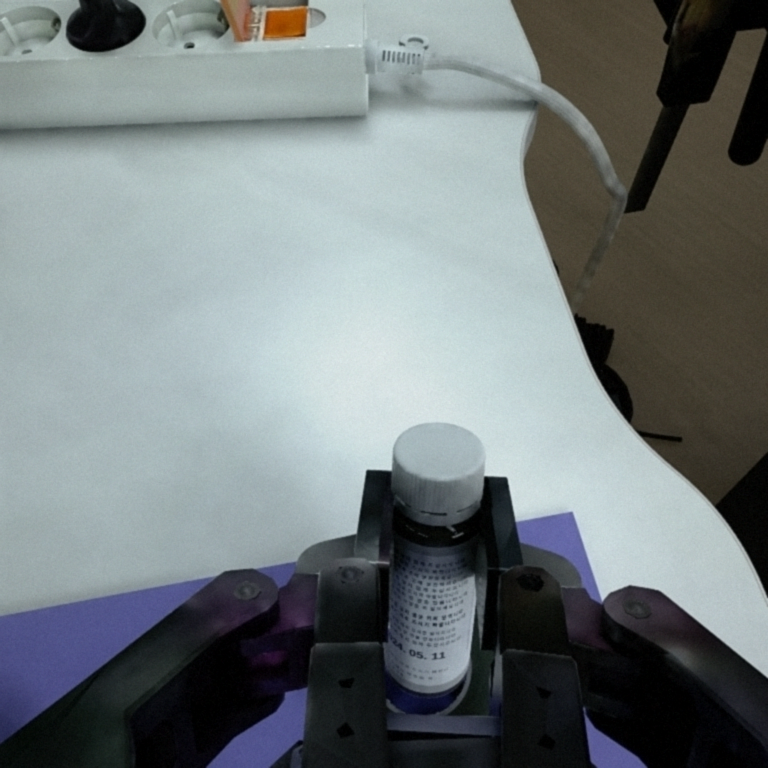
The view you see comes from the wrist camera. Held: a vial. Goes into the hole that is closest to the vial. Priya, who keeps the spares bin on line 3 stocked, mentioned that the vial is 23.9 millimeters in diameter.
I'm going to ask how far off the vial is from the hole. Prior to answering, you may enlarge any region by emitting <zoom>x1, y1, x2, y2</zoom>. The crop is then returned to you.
<zoom>240, 358, 650, 768</zoom>
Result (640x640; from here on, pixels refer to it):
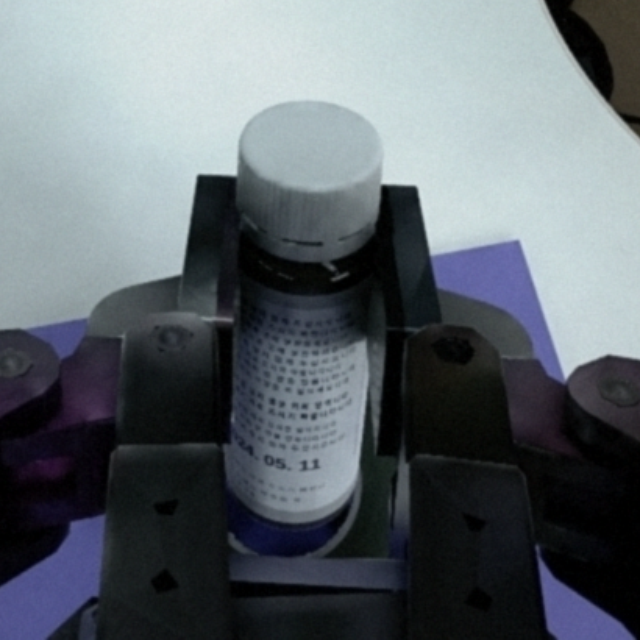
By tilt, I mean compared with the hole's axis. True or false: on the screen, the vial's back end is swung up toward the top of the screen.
True
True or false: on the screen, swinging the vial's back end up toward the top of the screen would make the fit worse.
True
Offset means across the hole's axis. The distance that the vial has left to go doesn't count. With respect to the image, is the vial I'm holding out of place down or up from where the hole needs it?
down
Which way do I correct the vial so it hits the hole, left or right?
left
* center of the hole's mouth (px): x=282, y=479
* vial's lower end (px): x=290, y=476
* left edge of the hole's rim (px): x=210, y=480
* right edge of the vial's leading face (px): x=355, y=477
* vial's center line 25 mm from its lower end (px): x=296, y=385
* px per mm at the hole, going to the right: 5.3
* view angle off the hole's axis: 9 degrees
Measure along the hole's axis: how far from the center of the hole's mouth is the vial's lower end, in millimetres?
Can't tell exactly when looking along the axis: about 0 to 17 mm. A side view would settle it.
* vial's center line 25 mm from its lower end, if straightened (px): x=291, y=449
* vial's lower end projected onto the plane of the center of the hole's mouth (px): x=290, y=483
